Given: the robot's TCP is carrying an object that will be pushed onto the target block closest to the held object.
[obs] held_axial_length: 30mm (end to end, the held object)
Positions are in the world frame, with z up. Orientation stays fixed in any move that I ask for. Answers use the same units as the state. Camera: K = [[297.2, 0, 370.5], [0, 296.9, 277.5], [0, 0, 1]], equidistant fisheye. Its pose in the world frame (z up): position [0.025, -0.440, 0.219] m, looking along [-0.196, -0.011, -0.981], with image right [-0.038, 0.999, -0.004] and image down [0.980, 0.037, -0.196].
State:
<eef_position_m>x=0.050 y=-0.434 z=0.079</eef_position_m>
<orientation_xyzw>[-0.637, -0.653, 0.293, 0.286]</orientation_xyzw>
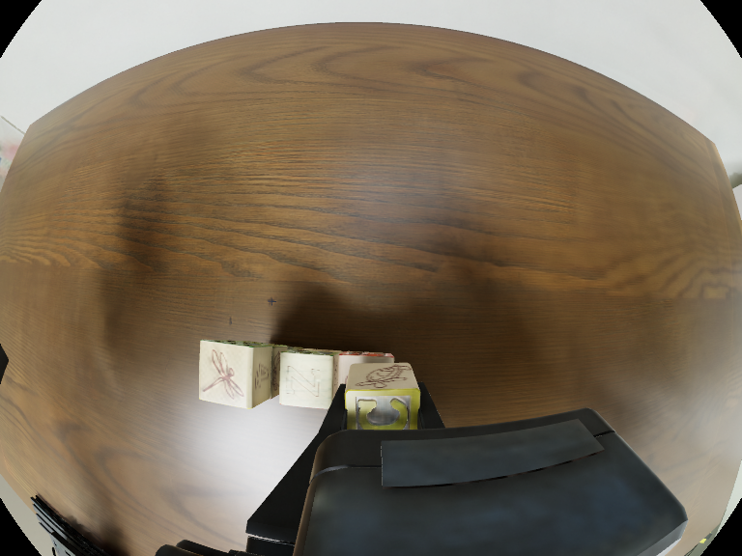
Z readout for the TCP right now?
0.079 m

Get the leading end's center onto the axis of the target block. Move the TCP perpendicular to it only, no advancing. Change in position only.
x=-0.002 y=-0.008 z=0.000

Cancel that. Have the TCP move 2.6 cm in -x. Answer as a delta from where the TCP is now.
x=-0.026 y=0.000 z=0.000
